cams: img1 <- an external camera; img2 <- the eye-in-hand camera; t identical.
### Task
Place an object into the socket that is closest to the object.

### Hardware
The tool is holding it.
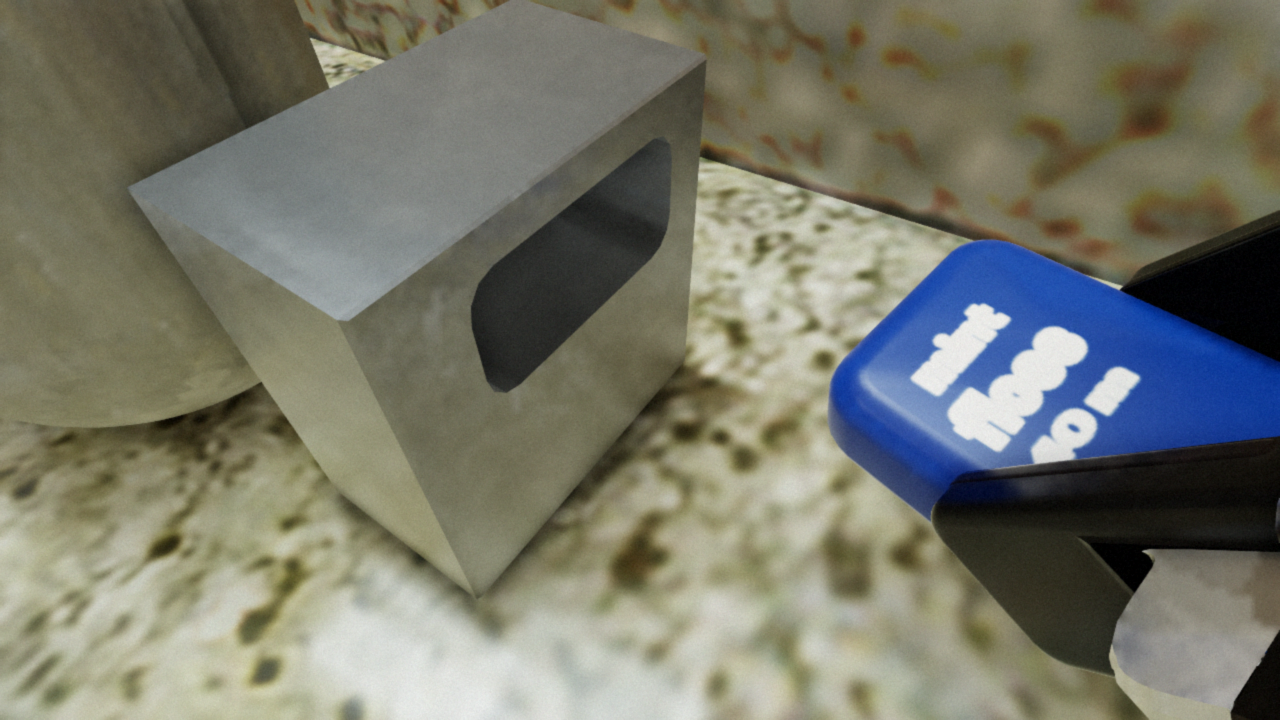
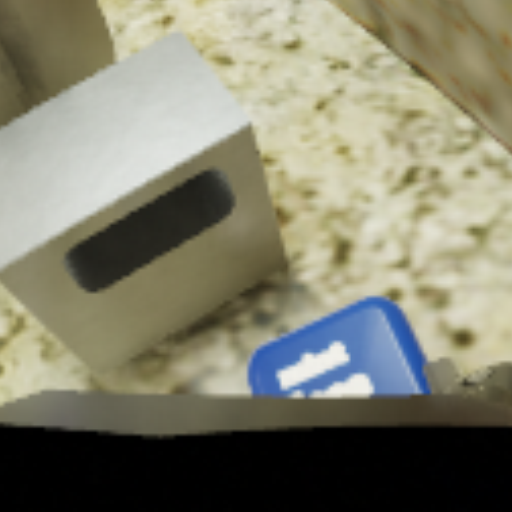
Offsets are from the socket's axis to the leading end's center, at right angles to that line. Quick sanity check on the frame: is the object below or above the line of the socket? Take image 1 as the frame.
Above

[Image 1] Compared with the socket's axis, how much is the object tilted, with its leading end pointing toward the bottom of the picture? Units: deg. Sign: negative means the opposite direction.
-8

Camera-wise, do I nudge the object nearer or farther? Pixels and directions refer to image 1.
nearer

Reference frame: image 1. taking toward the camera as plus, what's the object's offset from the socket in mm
-20.4 mm

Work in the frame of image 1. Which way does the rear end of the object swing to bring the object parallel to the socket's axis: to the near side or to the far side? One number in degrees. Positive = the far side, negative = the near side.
11

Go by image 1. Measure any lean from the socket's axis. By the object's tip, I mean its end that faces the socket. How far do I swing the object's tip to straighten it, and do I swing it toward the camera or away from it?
11°, toward the camera

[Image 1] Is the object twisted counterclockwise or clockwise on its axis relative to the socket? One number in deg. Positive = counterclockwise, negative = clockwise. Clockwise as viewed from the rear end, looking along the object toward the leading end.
13

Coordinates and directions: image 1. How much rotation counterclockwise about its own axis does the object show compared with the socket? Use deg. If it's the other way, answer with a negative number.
13
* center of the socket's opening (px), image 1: (587, 260)
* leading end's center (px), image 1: (890, 326)
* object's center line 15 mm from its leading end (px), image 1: (989, 385)
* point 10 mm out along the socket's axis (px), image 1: (646, 289)
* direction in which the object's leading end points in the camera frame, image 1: [-0.66, -0.54, 0.52]
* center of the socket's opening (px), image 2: (152, 232)
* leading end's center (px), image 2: (320, 327)
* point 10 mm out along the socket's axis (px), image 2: (171, 264)
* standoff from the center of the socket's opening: 38.1 mm
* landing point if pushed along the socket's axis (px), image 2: (236, 206)
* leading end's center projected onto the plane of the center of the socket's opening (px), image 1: (667, 231)

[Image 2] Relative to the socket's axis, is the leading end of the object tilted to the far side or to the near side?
far side
